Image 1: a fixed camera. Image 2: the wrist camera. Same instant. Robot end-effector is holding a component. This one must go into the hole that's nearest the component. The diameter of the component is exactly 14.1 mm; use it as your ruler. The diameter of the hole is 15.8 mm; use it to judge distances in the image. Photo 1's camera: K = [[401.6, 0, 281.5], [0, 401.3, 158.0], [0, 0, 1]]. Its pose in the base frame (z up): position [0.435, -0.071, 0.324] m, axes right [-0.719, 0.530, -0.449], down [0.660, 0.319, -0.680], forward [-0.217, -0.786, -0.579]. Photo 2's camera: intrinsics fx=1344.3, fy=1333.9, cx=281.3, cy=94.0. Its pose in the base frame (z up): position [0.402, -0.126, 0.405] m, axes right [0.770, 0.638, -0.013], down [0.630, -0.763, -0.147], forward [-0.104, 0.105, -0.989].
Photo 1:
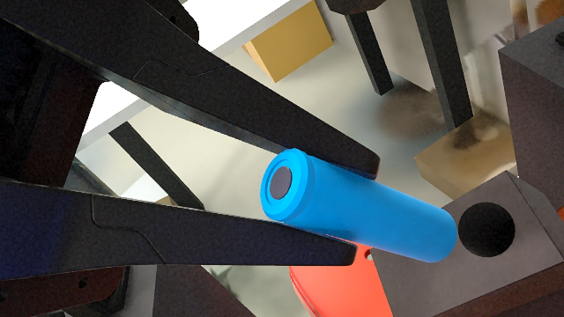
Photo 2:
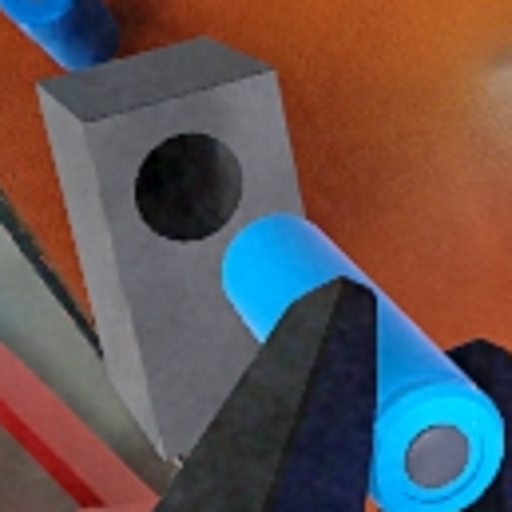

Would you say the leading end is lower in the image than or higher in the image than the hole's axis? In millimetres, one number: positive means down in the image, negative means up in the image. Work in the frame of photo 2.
4.9

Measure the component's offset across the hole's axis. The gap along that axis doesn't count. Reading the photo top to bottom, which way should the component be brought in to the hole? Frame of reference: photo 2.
Toward the top

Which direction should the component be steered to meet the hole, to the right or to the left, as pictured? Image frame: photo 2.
It should be steered to the left.

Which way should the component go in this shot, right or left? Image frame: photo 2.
It should go left.

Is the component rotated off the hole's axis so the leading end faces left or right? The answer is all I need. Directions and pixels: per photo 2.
Right

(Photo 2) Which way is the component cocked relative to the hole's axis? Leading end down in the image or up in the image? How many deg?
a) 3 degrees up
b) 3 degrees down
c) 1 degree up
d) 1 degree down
a

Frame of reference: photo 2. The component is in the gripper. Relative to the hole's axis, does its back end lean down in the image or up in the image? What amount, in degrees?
3 degrees down
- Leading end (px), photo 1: [432, 235]
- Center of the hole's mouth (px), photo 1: [485, 229]
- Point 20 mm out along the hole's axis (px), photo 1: [451, 216]
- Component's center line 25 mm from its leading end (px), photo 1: [367, 212]
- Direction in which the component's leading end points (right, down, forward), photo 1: [0.78, 0.30, 0.54]
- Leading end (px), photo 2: [274, 264]
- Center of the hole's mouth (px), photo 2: [189, 187]
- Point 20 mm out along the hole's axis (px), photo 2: [237, 225]
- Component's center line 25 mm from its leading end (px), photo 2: [343, 346]
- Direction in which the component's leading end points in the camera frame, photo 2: [-0.31, -0.24, 0.92]
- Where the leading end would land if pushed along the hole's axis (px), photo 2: [217, 218]
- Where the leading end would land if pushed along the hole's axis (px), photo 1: [472, 247]

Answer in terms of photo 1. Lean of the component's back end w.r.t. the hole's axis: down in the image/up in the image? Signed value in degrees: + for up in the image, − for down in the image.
1

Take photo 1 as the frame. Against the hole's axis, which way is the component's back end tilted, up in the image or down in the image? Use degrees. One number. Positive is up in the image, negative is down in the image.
1
